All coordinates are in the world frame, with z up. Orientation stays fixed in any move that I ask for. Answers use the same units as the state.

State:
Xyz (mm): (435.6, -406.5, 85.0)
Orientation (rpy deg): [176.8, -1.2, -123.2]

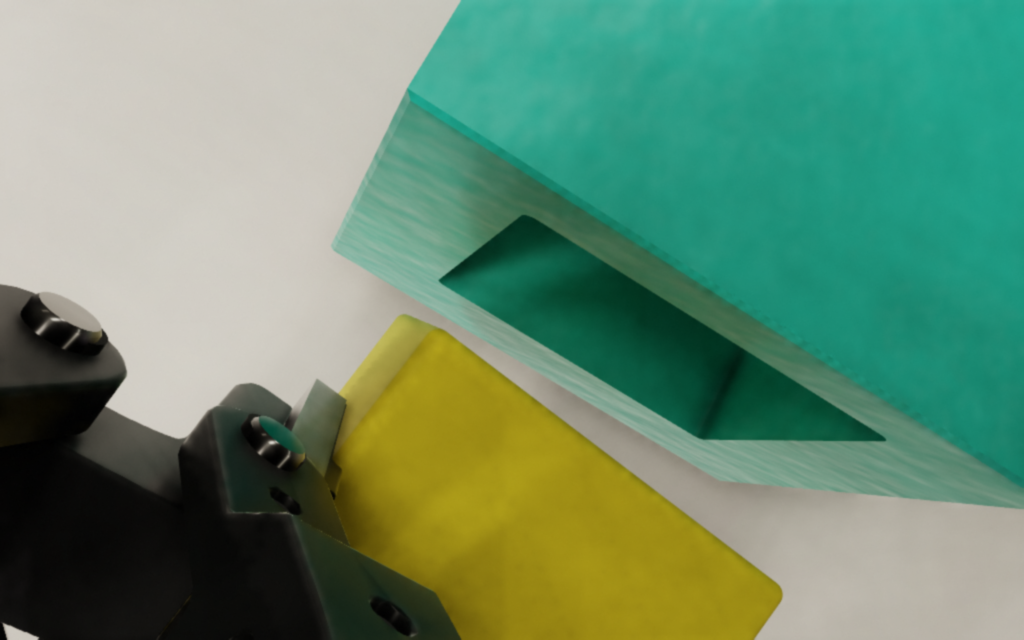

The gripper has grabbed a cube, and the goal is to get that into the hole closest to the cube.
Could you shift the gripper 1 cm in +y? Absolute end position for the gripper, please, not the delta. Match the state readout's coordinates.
(435.6, -396.5, 85.0)
